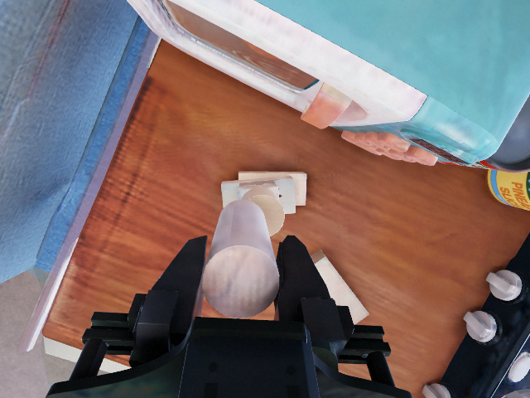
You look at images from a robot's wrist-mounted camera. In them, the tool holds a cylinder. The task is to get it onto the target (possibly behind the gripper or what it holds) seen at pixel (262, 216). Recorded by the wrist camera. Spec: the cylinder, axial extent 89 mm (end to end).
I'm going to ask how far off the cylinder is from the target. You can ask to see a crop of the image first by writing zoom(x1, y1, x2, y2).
zoom(180, 150, 330, 300)
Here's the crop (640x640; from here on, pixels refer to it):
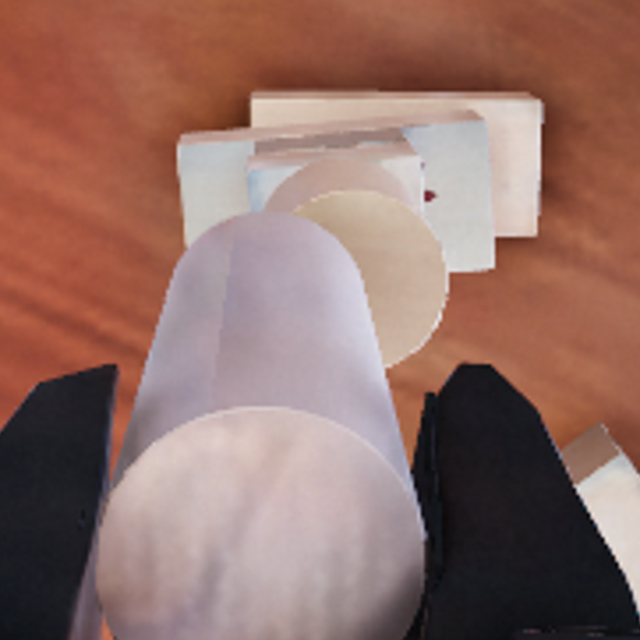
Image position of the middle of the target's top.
(353, 284)
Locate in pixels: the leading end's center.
(266, 306)
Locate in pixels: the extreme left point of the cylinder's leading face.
(168, 322)
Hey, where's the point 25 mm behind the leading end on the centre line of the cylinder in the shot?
(265, 355)
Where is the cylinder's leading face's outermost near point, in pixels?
(250, 211)
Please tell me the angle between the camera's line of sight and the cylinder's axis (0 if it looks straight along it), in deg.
15
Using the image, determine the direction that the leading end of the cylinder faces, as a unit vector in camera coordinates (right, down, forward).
[-0.06, -0.19, 0.98]
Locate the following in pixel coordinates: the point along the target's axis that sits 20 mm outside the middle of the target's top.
(363, 320)
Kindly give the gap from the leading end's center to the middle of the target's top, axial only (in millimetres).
3.5
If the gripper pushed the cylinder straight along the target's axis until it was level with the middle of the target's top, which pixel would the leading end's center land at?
(266, 300)
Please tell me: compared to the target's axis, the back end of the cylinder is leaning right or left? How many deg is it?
1° left
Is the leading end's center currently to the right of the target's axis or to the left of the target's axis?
left
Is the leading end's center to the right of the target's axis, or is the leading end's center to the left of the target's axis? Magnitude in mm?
13.6 mm left
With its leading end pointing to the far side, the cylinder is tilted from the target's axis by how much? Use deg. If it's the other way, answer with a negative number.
1
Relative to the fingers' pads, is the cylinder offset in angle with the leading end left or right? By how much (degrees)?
1° right
